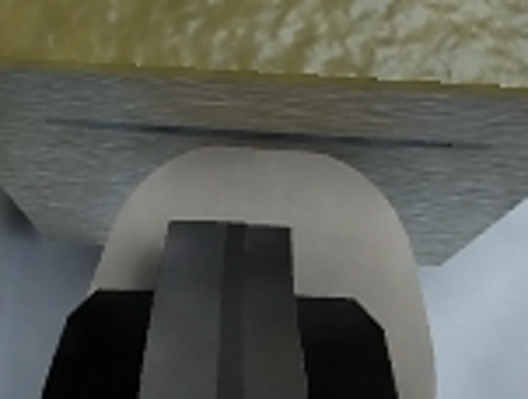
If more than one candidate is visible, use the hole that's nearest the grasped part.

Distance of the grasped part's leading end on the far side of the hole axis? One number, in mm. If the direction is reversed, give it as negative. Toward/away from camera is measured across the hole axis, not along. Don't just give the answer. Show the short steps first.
Leading end at (266, 150), hole at (266, 136)
Gap along the axis ≈ 0.1 mm
Pushed straight in, it lands at (266, 149)
Its miss has a component of 12.9 px away from the camera
Scale that way ≈ 2.23 px/mm
Offset = 12.9 / 2.23 = 5.8 mm
So: 5.8
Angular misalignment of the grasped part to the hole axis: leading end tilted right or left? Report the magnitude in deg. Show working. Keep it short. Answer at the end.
Leading end at (266, 150)
10 mm back along its center line: (259, 260)
If it were straight, that would be at (260, 260)
The difference has a component of 1.3 px left
At about 11.13 px/mm, that's 1.3 / 11.13 = 0.1 mm
Its back end leans asin(0.1 / 10) = 1° that way, so its leading end points right
So: 1° right
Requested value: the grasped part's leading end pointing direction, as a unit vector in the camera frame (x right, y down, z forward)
[0.07, -0.94, 0.32]
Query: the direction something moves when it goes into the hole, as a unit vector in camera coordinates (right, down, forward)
[0.06, -0.95, 0.32]
